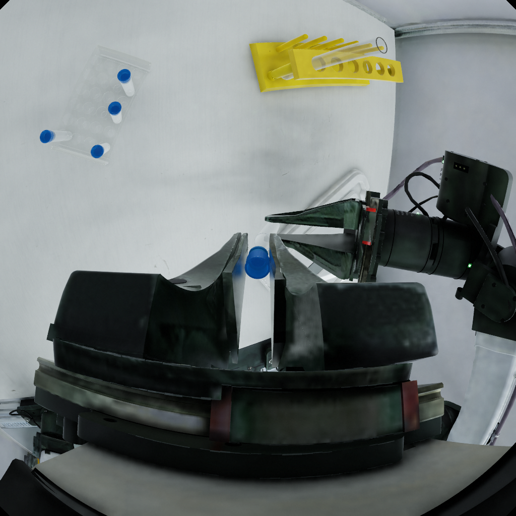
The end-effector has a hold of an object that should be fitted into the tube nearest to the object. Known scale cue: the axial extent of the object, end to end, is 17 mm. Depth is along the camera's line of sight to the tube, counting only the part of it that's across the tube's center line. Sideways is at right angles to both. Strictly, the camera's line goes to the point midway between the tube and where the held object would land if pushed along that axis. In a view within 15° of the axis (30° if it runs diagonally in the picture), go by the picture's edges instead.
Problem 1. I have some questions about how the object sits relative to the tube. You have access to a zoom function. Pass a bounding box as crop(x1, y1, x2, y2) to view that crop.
crop(220, 200, 320, 300)
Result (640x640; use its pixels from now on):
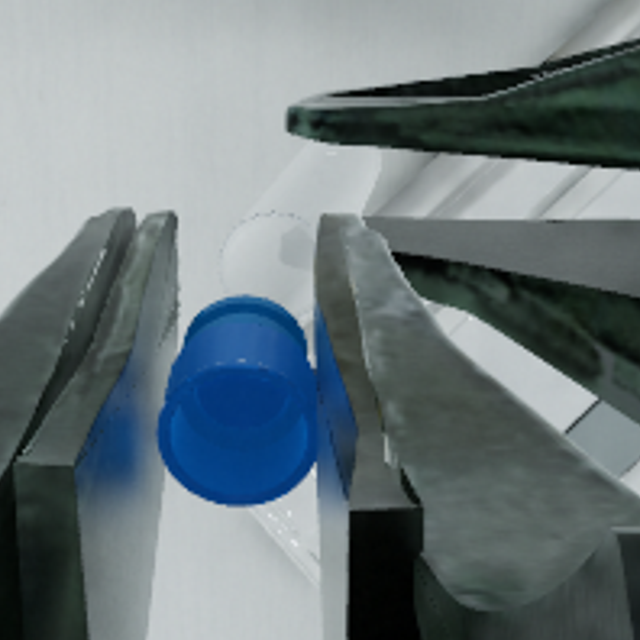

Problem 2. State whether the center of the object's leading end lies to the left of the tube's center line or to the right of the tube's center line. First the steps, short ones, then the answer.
Leading end at [245, 345], tube at [275, 268]
Gap along the axis ≈ 29.0 mm
Pushed straight in, it lands at [289, 270]
Its miss has a component of 13.5 px to the right
Scale that way ≈ 9.49 px/mm
Offset = 13.5 / 9.49 = 1.4 mm
Answer: Right

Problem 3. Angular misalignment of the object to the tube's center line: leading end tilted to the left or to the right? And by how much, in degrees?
11 deg left

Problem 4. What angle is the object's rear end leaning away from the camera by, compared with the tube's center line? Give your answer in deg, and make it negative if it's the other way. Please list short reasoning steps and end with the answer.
Leading end at [245, 345]
10 mm back along its center line: [241, 398]
If it were straight, that would be at [226, 378]
The difference has a component of 10.0 px further from the camera
At about 11.45 px/mm, that's 10.0 / 11.45 = 0.9 mm
Its rear end leans asin(0.9 / 10) = 5° that way, so its leading end points nearer to the camera
Answer: 5

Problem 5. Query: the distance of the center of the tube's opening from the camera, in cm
16.7 cm

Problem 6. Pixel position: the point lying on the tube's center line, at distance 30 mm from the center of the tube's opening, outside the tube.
[226, 346]

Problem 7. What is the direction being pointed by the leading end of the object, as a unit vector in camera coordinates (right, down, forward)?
[0.04, -0.45, 0.89]
